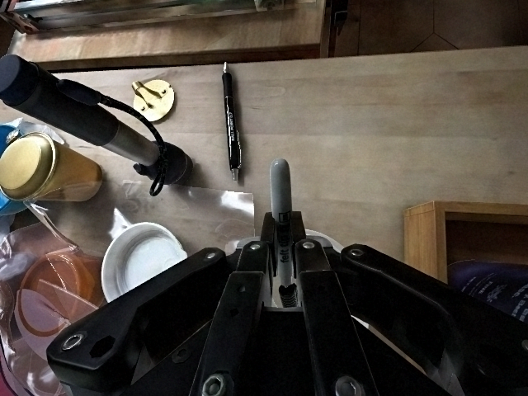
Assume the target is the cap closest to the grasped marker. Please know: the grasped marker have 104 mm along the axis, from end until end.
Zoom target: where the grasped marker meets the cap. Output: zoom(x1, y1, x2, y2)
zoom(240, 220, 340, 320)
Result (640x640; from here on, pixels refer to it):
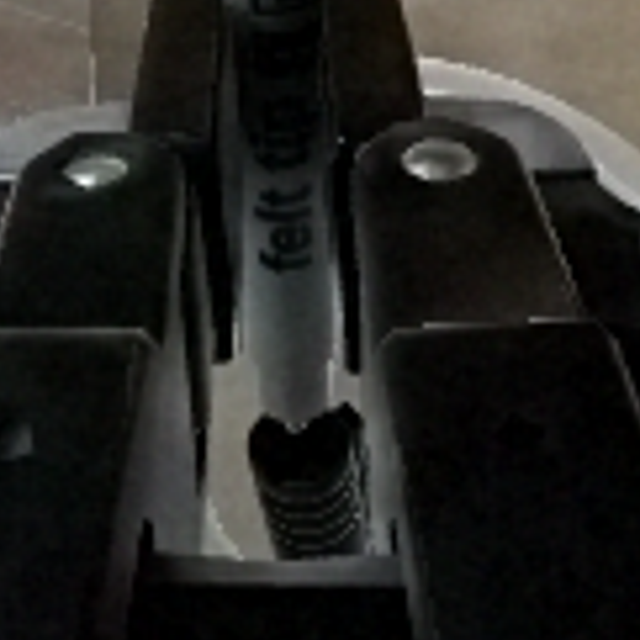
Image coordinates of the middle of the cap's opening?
[298, 441]
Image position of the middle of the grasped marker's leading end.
[295, 426]
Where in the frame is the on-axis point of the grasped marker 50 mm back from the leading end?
[279, 118]
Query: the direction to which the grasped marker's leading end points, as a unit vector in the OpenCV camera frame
[0.09, 0.83, 0.56]
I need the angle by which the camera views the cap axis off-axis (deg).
36°
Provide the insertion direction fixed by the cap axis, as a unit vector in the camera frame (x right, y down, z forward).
[0.19, 0.83, 0.53]
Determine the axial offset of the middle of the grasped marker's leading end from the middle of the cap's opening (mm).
3 mm
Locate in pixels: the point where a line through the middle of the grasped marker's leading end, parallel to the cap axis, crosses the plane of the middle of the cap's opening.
[298, 440]
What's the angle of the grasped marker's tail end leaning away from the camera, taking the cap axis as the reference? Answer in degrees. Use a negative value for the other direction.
-2
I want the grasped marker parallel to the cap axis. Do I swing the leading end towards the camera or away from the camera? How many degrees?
Towards, 2°
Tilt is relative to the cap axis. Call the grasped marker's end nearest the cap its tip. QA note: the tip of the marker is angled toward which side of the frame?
Left
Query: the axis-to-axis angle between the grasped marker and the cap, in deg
6°
